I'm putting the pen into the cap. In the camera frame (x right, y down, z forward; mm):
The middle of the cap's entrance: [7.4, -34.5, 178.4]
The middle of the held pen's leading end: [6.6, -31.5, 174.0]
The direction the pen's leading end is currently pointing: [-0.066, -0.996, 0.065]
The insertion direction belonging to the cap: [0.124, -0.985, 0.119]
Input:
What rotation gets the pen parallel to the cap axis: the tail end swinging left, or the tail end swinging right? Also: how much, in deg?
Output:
10.9° left

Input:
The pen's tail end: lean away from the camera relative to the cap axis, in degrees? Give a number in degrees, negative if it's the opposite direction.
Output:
3.3

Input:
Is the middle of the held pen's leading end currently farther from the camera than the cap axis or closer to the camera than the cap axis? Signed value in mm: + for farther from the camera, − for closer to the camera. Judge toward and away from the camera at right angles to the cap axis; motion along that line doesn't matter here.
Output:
-4

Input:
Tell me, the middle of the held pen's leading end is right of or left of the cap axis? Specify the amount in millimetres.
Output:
0 mm
